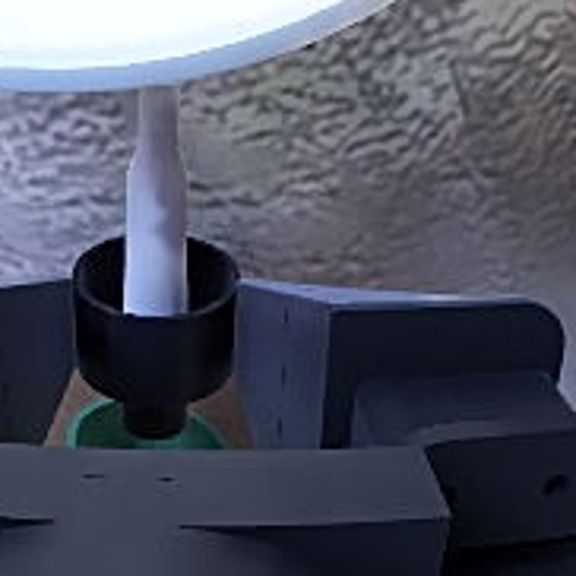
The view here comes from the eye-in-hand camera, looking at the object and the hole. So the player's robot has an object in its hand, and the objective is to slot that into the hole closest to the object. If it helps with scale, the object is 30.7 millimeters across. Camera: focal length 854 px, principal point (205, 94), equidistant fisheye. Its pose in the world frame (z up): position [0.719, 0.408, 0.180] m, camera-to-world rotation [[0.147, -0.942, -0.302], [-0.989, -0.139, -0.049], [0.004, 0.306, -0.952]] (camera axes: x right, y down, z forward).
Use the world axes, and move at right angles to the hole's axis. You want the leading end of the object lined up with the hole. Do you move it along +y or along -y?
-y

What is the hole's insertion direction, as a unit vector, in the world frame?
[-1.00, 0.10, 0.00]

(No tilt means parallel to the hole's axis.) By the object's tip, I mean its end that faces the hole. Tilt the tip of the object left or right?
Left

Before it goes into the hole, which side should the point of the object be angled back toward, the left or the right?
It should be angled back toward the left.

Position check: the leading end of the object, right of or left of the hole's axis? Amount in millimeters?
Left, 1.1 mm

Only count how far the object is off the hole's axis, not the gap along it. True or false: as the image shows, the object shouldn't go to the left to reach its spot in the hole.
True

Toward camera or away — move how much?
2.1 mm away from the camera.

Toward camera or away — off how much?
2.1 mm toward the camera.

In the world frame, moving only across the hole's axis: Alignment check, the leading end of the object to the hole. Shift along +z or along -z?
-z

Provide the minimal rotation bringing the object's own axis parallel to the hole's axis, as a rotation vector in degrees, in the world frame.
[0, 2, -12]

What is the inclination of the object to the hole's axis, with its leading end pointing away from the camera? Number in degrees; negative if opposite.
3
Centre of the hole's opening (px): (151, 448)
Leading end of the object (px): (154, 418)
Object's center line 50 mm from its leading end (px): (157, 200)
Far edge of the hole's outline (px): (164, 404)
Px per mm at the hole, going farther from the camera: 3.0
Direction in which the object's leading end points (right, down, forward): [-0.04, 0.94, 0.33]
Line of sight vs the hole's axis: 49°
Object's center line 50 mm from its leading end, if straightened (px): (216, 204)
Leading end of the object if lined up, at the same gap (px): (161, 414)
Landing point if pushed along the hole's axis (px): (144, 453)
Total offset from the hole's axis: 2.4 mm
